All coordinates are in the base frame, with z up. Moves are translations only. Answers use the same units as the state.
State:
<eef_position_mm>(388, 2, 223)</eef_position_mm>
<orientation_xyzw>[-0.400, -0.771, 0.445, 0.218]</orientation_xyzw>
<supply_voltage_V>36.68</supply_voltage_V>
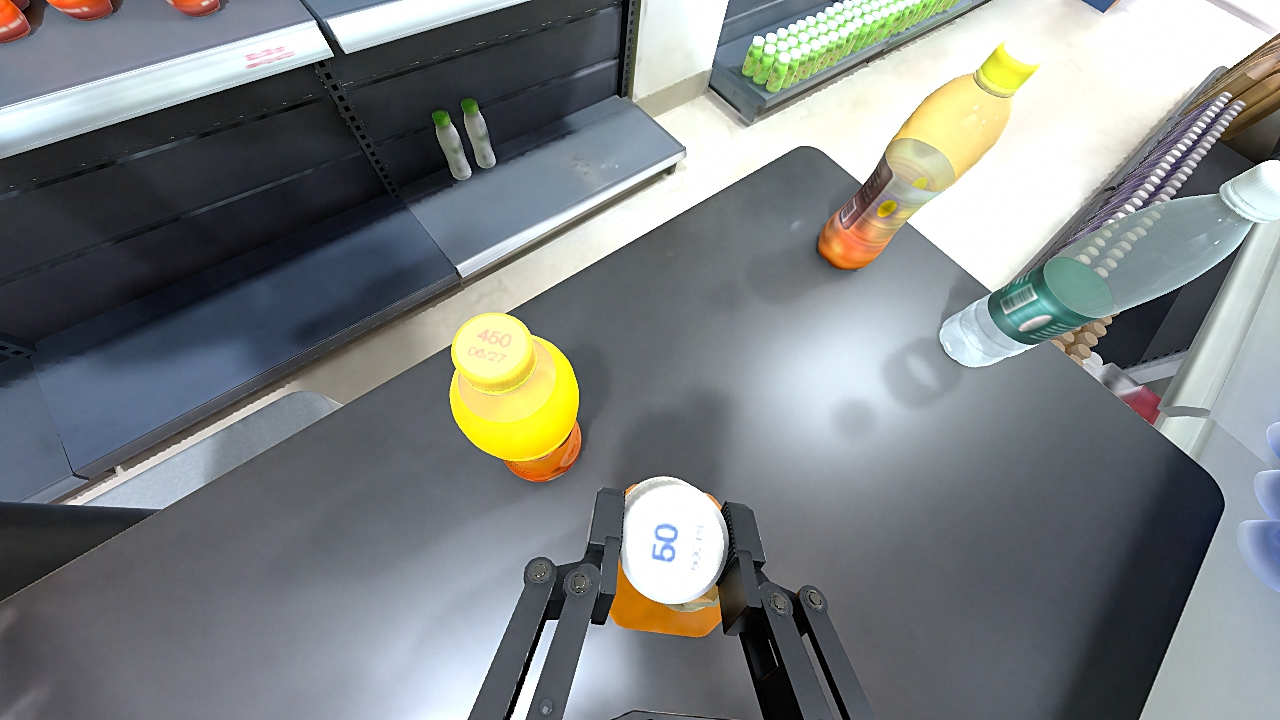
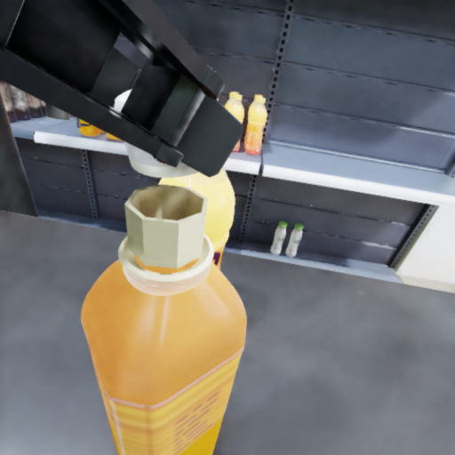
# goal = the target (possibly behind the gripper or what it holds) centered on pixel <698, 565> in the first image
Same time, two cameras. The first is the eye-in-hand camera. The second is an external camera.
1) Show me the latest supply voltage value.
36.68 V
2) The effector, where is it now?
(388, 2, 223)
